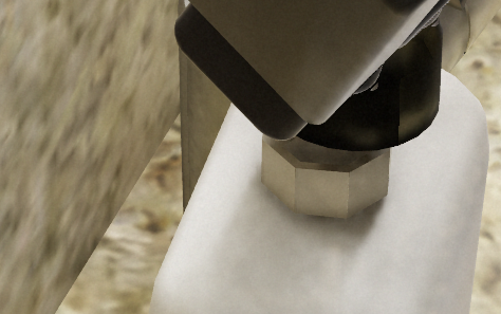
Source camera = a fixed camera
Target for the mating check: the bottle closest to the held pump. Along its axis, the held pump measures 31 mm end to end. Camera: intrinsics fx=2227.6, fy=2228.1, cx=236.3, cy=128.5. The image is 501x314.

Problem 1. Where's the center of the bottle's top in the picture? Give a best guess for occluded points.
[328, 126]
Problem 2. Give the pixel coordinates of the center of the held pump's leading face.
[349, 96]
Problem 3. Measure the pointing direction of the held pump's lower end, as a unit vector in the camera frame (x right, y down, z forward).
[0.02, 0.75, 0.66]
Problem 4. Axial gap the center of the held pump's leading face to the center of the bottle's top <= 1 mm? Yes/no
no
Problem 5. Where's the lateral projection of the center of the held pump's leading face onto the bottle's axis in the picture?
[329, 90]
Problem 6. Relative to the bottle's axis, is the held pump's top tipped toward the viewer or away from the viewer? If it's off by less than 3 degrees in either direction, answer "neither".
neither
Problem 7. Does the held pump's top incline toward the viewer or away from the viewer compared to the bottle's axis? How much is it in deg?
1 degree away
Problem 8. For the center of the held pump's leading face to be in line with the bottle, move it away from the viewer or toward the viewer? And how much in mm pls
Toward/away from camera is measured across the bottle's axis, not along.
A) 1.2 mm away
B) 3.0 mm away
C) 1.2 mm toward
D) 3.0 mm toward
A
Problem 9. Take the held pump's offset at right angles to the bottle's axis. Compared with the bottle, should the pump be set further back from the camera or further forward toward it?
Further back
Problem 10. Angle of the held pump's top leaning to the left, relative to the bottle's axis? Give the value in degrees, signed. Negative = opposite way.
1
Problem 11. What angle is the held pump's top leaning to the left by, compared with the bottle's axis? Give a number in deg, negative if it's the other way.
1
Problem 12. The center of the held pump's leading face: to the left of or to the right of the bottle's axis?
right
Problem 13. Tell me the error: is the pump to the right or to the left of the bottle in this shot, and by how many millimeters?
To the right, 2.8 millimeters
